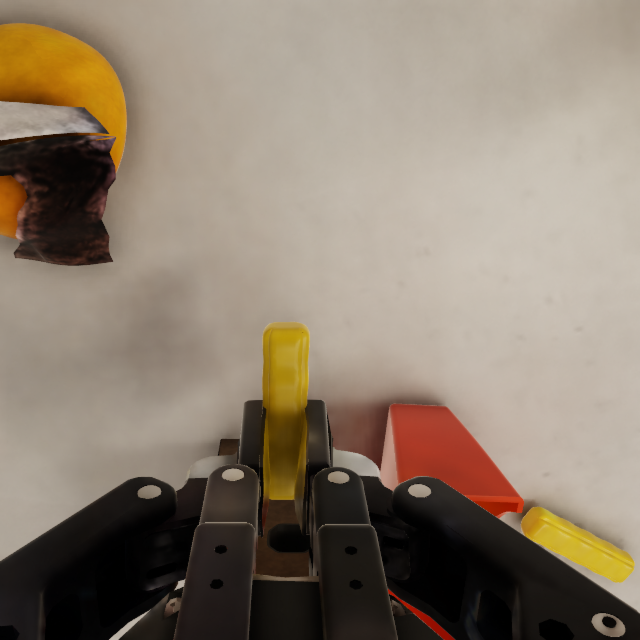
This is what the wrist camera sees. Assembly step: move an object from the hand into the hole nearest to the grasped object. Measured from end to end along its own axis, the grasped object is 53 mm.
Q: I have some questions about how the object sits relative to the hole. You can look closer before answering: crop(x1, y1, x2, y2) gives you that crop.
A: crop(150, 320, 410, 580)
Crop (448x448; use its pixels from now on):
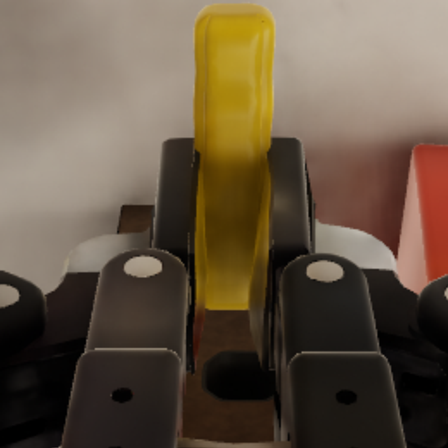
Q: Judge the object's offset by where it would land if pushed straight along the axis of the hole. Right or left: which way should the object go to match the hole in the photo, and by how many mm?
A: Right, 3.1 mm
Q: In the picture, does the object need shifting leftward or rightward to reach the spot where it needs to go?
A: It needs shifting rightward.
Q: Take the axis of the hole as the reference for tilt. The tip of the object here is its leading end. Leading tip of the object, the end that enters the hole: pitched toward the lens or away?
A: Toward the lens
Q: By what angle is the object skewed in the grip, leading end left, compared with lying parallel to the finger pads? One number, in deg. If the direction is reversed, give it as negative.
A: -1
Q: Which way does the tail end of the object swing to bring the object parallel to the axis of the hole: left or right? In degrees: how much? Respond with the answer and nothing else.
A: Right, 1°
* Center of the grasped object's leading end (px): (229, 298)
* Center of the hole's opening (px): (243, 375)
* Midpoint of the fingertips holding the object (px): (230, 190)
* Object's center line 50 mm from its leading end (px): (233, 26)
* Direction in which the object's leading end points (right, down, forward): [-0.03, 0.96, 0.28]
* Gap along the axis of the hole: 1.64 cm
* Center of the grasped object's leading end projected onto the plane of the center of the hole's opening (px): (226, 374)
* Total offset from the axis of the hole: 0.32 cm
